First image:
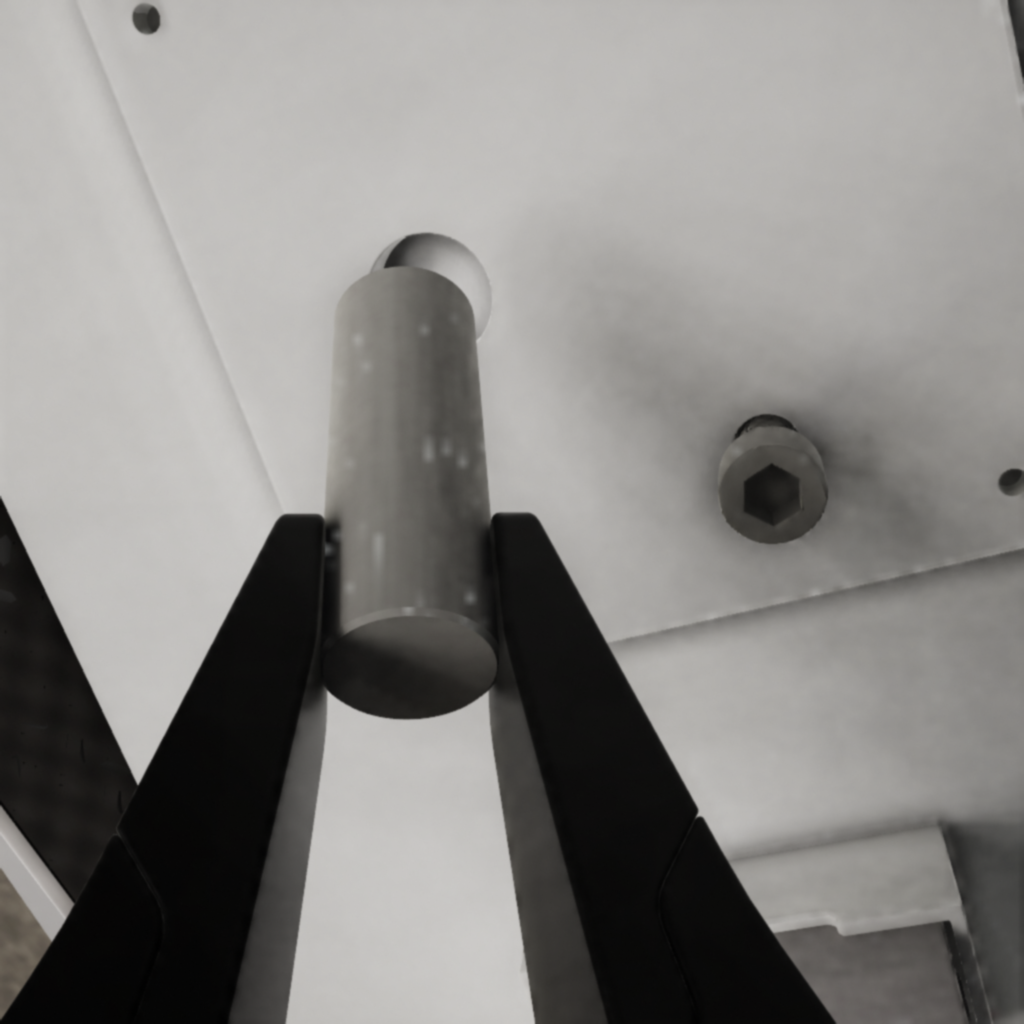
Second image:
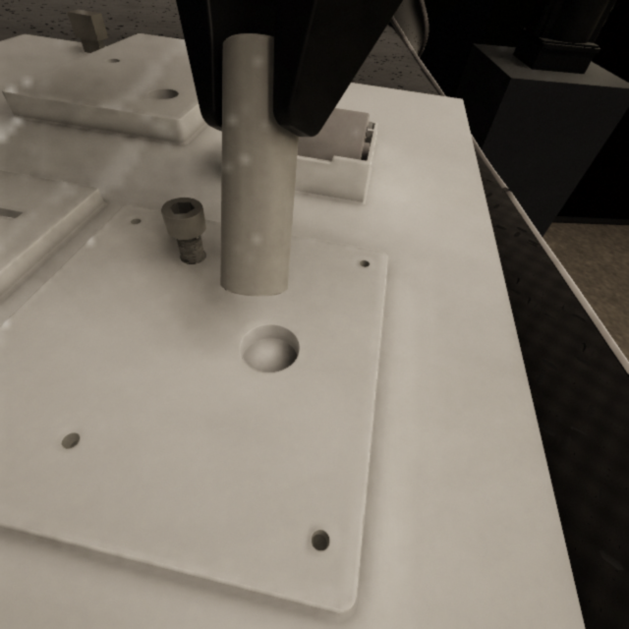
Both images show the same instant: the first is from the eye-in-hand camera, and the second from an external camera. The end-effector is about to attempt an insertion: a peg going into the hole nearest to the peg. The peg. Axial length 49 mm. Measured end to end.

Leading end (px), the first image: (404, 322)
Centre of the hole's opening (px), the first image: (429, 298)
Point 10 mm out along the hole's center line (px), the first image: (411, 312)
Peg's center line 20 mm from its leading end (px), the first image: (406, 441)
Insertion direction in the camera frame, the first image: [0.17, -0.34, 0.93]
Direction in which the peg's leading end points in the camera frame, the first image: [-0.07, -0.72, 0.69]
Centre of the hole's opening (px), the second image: (269, 346)
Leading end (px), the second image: (254, 287)
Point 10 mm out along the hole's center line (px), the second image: (269, 325)
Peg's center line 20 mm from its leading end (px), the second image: (258, 201)
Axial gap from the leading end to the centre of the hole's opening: 24.2 mm
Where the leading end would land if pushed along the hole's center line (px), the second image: (258, 346)
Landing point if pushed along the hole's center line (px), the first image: (449, 287)

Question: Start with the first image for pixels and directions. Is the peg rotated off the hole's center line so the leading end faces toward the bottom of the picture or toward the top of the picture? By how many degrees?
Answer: 26.2° up

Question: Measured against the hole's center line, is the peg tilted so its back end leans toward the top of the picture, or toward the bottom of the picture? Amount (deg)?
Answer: 26.2° down

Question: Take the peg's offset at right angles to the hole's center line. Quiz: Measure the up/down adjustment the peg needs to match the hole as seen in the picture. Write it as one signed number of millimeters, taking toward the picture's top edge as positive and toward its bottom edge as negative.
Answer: -1.5 mm

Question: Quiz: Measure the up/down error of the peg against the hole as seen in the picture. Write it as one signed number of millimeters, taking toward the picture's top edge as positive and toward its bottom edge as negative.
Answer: +1.5 mm

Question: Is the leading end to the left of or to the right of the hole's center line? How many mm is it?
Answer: 2.8 mm right

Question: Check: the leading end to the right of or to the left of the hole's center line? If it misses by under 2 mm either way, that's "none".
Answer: Right

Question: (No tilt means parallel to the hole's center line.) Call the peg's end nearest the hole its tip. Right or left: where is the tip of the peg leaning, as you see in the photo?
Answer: left

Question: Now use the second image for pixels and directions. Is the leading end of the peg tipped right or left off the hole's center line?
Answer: Left

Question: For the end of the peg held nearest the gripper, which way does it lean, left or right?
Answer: right
